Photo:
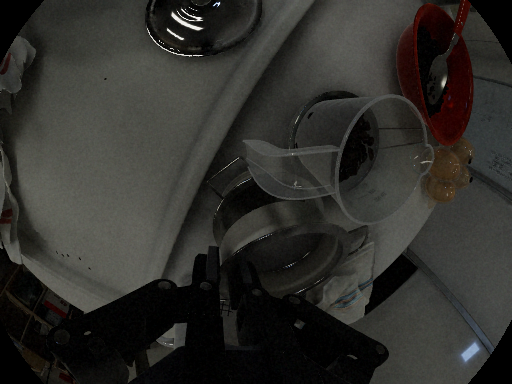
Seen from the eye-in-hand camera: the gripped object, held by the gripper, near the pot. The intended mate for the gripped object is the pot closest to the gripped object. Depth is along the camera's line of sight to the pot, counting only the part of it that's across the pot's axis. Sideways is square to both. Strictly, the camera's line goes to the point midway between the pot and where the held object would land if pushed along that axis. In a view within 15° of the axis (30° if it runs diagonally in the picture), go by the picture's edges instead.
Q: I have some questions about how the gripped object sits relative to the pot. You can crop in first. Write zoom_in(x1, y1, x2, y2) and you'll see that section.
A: zoom_in(180, 130, 350, 300)
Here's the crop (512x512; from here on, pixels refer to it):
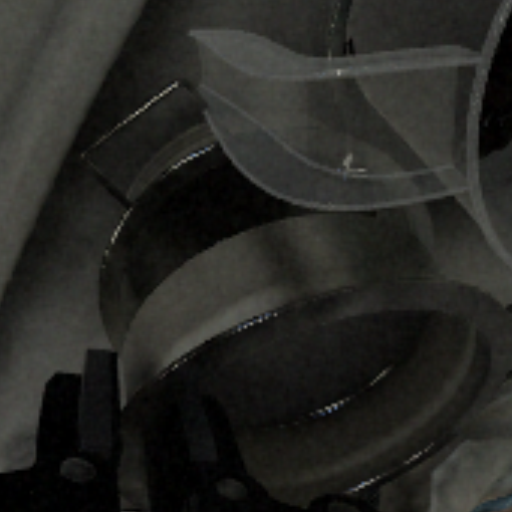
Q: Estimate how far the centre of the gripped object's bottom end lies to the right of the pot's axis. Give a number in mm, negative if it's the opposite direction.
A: -2
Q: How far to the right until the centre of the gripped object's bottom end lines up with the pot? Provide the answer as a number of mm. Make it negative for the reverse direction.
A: 2
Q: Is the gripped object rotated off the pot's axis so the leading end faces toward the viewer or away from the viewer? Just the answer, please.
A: toward
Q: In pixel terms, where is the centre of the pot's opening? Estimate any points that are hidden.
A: (276, 294)
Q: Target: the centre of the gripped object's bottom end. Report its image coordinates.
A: (286, 338)
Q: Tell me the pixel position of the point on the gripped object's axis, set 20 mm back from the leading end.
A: (310, 401)
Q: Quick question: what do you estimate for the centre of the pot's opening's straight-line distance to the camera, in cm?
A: 16.7 cm
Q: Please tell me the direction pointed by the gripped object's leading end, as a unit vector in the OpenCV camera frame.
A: [-0.22, -0.58, 0.78]
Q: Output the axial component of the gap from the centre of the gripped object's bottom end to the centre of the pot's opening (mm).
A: 17 mm
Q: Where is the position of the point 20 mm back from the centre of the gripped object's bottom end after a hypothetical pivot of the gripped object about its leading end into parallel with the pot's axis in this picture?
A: (308, 392)
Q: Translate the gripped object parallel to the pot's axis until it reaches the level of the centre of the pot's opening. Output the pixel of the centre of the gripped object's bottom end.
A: (270, 299)
